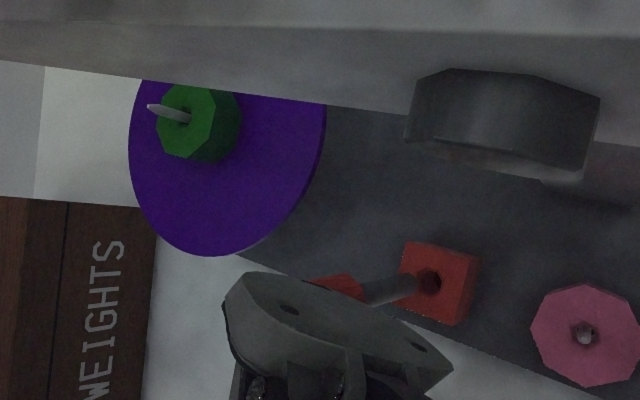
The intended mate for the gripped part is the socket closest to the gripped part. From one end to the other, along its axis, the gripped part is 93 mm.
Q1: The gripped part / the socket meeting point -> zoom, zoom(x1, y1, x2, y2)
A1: zoom(360, 220, 480, 340)
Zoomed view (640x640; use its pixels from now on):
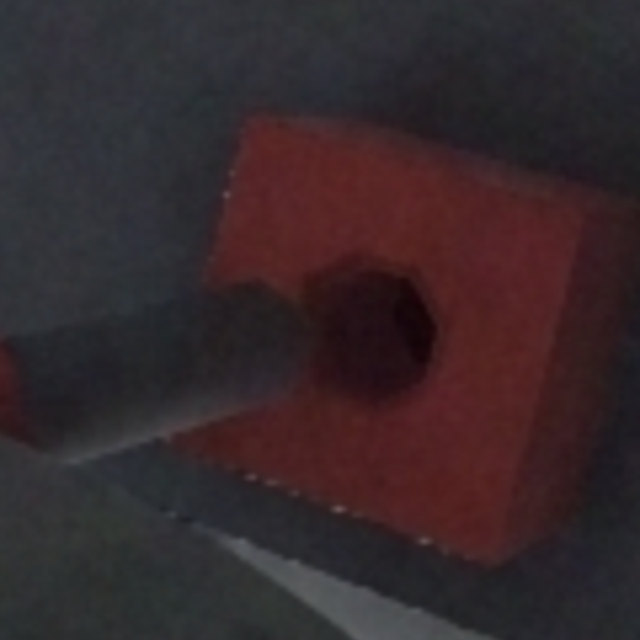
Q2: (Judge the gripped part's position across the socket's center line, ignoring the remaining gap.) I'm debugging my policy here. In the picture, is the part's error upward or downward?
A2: Upward
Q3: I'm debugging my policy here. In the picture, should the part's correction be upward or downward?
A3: Downward
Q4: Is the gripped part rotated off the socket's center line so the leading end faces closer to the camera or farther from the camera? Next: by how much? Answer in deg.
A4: Closer, 12°
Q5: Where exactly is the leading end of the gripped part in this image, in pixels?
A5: (278, 334)
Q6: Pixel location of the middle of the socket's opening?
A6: (365, 334)
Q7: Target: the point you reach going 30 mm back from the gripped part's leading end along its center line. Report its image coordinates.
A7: (73, 390)
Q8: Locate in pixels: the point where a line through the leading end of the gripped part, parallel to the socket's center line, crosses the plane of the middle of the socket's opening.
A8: (339, 321)
